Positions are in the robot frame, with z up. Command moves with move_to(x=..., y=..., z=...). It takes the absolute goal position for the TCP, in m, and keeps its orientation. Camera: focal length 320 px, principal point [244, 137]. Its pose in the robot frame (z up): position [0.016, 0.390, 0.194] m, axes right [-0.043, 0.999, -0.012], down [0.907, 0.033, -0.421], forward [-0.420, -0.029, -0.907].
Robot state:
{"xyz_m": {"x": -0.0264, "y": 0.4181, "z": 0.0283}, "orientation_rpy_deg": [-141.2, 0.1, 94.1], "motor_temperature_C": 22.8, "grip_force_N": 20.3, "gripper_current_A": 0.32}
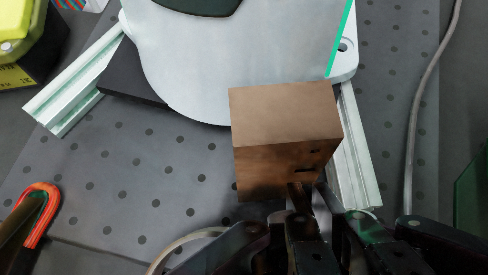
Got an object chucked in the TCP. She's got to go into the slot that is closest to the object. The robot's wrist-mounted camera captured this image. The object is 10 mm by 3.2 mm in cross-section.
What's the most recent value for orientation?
[-141.2, 0.1, 94.1]

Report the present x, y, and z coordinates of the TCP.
{"x": -0.0264, "y": 0.4181, "z": 0.0283}
